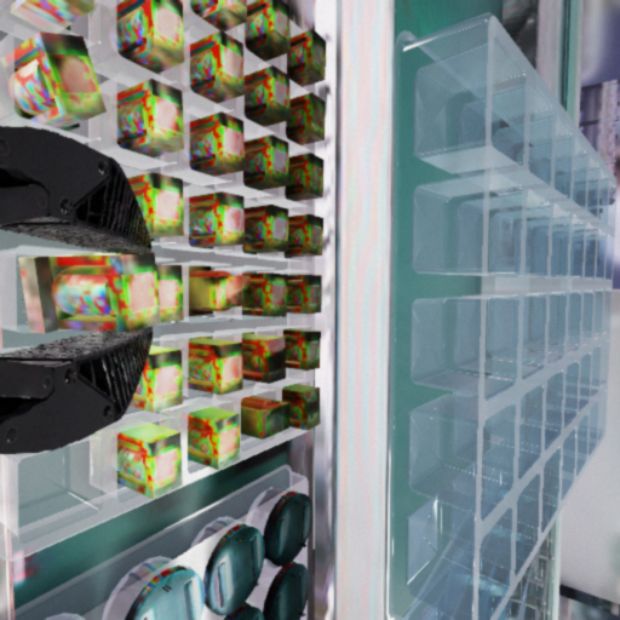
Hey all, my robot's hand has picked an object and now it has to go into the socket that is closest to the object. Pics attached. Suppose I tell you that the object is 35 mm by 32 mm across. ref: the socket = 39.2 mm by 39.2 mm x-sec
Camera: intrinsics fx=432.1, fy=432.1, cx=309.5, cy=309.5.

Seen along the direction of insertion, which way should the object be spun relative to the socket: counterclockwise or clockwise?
It should be spun clockwise.

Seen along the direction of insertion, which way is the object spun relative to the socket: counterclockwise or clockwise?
It's spun counterclockwise.

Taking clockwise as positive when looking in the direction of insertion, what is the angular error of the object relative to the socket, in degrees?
-9°

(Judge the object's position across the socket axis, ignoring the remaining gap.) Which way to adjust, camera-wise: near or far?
Far.

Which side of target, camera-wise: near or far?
Near.

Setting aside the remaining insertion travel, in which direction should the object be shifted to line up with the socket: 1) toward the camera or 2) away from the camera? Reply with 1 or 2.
2

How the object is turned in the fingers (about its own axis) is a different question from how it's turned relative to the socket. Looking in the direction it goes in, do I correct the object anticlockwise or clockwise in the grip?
clockwise

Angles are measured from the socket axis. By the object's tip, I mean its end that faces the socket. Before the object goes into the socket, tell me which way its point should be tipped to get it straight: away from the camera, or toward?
Away
